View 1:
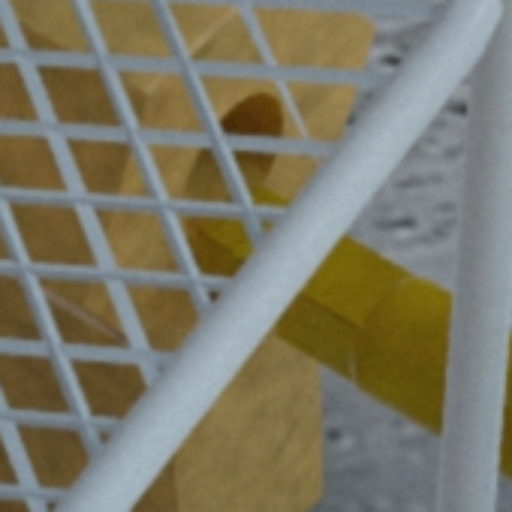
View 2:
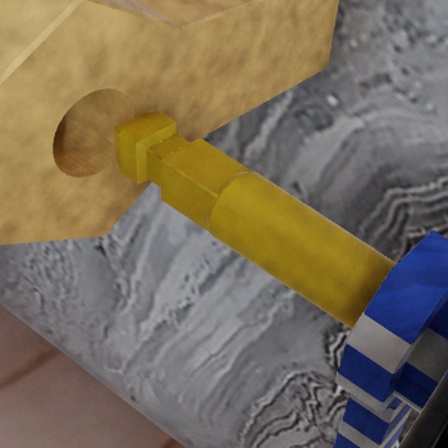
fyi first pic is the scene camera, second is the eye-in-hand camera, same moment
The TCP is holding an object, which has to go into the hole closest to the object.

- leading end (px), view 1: (216, 229)
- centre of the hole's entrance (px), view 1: (233, 165)
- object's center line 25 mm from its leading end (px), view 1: (428, 355)
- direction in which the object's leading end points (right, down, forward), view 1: [-0.77, -0.48, 0.42]
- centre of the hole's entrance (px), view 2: (95, 134)
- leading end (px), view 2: (129, 134)
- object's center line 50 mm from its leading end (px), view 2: (389, 306)
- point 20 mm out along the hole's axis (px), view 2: (200, 204)
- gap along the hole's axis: 0.1 mm
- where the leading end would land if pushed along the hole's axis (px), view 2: (129, 134)
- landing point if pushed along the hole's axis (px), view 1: (215, 228)
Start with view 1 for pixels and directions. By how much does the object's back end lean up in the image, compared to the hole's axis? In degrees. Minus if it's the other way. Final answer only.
-1
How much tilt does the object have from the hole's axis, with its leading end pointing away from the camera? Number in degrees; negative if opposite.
0
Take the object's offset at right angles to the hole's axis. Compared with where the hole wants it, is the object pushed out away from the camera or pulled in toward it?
Pushed out
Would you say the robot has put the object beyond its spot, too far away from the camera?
Yes
